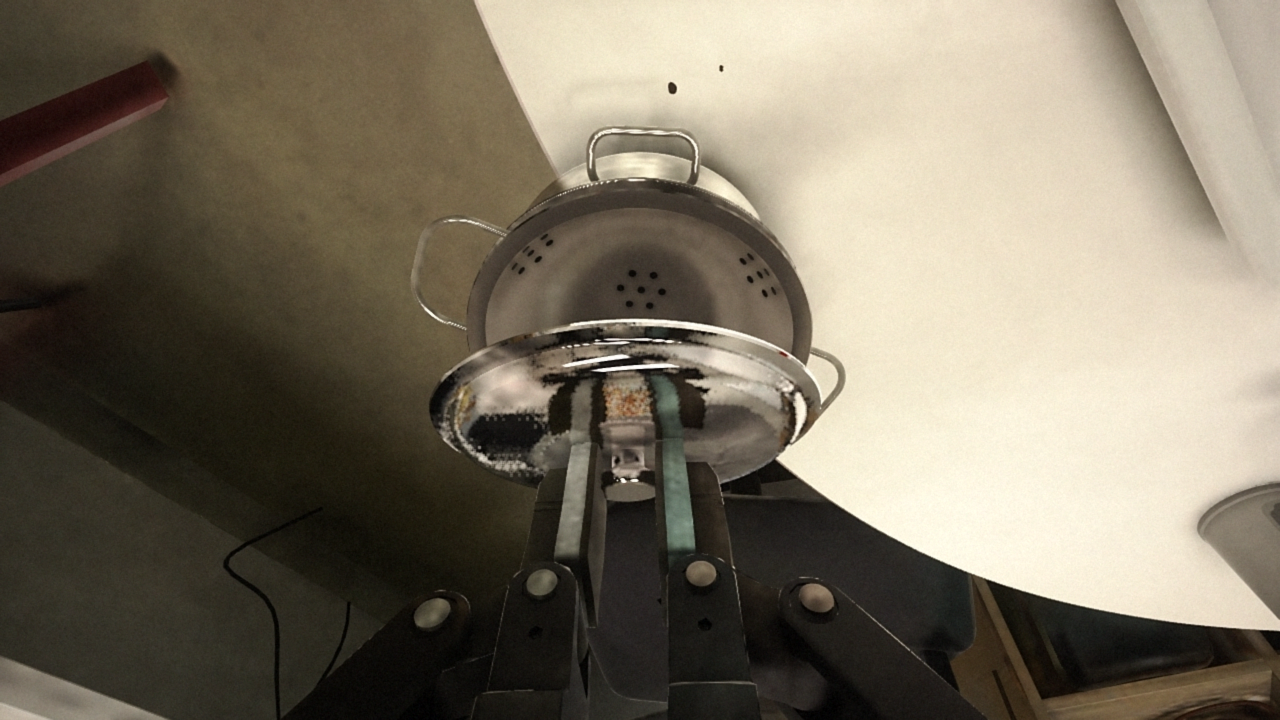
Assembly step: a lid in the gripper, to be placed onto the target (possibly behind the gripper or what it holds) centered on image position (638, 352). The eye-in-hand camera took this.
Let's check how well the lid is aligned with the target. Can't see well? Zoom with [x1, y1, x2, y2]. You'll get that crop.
[280, 60, 940, 720]
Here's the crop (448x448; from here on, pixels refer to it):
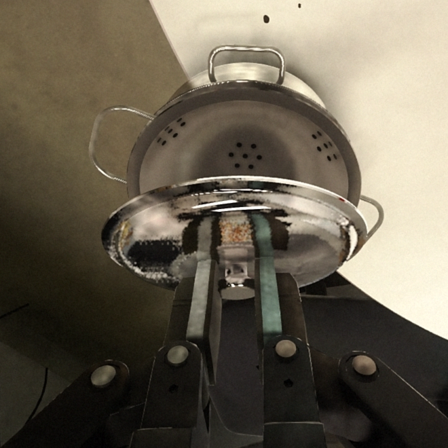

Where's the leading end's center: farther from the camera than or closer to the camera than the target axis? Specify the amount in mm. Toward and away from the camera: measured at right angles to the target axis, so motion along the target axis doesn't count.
farther, 1 mm

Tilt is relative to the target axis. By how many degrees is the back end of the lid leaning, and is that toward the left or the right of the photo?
4°, toward the right.

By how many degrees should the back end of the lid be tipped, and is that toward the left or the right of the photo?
4°, toward the left.

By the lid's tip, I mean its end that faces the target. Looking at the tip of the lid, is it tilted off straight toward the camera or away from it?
Toward

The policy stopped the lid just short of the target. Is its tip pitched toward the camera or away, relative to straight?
Its tip is pitched toward the camera.

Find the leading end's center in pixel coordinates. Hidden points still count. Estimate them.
[235, 246]

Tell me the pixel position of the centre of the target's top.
[243, 198]

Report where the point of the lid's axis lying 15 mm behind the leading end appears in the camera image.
[236, 284]

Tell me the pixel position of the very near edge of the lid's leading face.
[243, 175]

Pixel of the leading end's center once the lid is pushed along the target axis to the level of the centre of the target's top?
[238, 199]

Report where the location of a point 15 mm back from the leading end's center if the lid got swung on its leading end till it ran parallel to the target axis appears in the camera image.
[233, 276]
